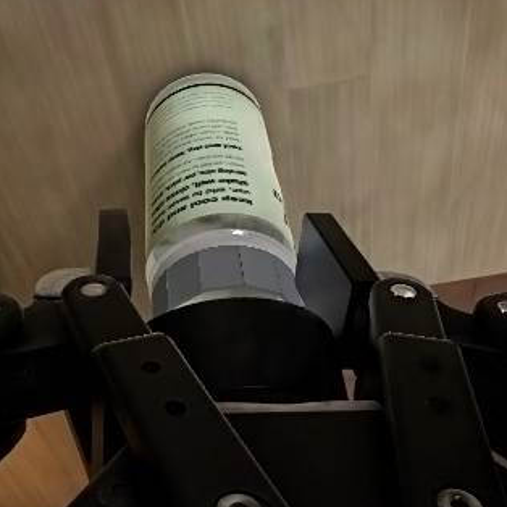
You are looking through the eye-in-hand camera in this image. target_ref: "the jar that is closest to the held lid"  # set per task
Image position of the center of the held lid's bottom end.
(225, 357)
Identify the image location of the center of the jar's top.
(230, 335)
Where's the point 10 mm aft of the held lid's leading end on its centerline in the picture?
(231, 399)
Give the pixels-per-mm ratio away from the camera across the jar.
2.2
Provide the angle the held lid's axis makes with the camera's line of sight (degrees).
62
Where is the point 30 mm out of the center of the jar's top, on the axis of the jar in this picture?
(243, 433)
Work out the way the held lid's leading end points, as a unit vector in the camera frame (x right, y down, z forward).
[-0.06, -0.73, 0.68]
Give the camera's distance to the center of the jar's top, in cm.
19.4 cm
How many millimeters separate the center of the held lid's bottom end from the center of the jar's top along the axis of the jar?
26.8 mm
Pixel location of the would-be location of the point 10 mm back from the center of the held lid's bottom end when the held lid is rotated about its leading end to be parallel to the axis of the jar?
(230, 396)
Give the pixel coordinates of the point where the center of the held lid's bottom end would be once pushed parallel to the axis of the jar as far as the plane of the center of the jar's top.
(214, 270)
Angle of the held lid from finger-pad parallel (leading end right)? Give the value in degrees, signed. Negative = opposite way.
0
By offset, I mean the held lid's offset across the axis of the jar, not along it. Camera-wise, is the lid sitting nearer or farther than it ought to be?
nearer
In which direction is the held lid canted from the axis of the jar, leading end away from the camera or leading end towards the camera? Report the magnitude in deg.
8° towards
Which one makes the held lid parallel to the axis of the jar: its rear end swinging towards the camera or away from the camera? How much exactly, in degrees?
8° towards
